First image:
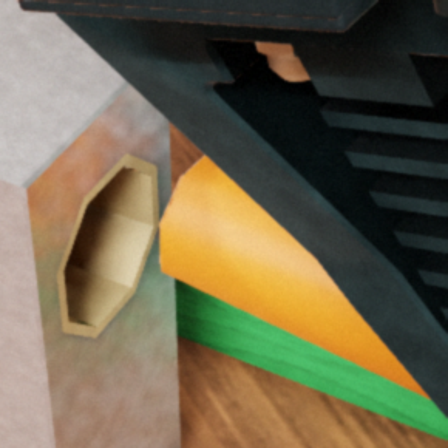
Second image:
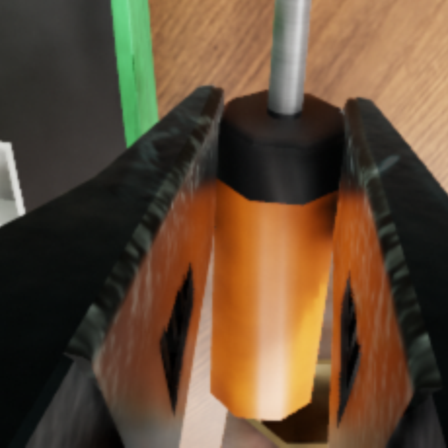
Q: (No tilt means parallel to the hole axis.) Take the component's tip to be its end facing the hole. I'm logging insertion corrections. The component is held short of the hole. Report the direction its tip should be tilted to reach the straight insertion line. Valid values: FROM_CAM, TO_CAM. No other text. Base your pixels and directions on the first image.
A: TO_CAM

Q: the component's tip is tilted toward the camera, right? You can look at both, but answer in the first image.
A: no

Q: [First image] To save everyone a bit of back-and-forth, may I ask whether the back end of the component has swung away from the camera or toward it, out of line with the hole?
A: Toward

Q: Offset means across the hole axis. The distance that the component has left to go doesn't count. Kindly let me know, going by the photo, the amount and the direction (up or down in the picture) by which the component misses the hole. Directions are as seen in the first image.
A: Up, 8.4 mm

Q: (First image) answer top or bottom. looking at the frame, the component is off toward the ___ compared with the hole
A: top

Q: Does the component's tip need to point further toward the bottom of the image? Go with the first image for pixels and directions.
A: Yes

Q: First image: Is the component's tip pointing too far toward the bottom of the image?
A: No

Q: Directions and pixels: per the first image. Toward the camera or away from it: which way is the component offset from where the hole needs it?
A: Away

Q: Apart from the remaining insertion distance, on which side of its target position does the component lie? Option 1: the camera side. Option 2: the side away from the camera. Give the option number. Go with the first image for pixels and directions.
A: 2

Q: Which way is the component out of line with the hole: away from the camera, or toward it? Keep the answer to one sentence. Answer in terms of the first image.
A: It is out of line away from the camera.
